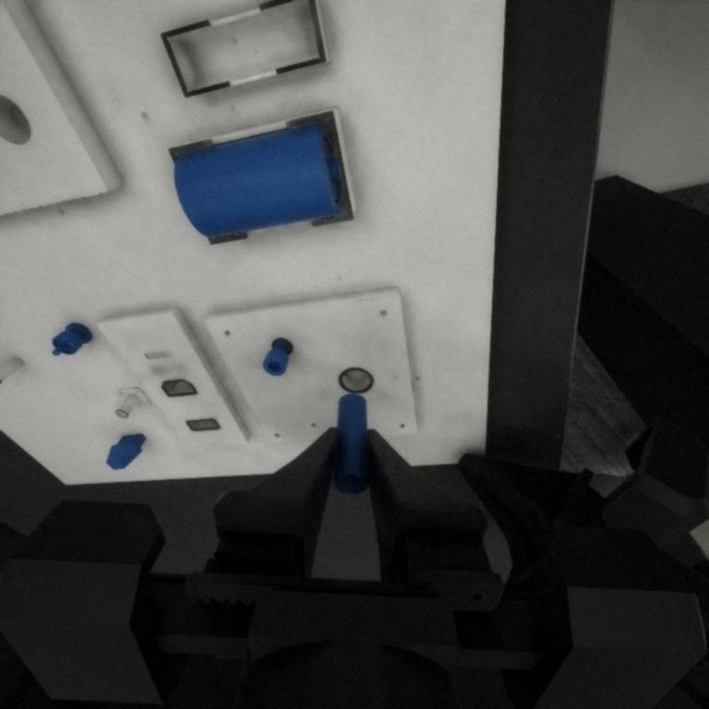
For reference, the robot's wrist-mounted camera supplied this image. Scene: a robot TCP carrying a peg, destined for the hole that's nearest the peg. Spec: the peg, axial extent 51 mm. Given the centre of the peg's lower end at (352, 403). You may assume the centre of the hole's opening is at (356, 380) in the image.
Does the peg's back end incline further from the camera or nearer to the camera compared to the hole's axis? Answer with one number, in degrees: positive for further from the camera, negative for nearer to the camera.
1
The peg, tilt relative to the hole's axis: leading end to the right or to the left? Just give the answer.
Left
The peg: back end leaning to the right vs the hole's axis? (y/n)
Yes
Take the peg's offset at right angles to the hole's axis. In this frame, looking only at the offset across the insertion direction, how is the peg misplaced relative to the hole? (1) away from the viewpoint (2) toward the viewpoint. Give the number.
2
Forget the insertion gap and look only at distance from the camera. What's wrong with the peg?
Too close to the camera.
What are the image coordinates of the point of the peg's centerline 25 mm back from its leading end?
(351, 439)
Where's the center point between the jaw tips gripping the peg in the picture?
(354, 433)
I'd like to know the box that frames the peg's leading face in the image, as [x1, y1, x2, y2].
[338, 392, 366, 412]
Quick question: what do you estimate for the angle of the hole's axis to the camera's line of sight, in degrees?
42
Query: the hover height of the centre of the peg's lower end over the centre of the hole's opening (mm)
22.1
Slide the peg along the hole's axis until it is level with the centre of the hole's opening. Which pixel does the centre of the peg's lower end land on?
(355, 376)
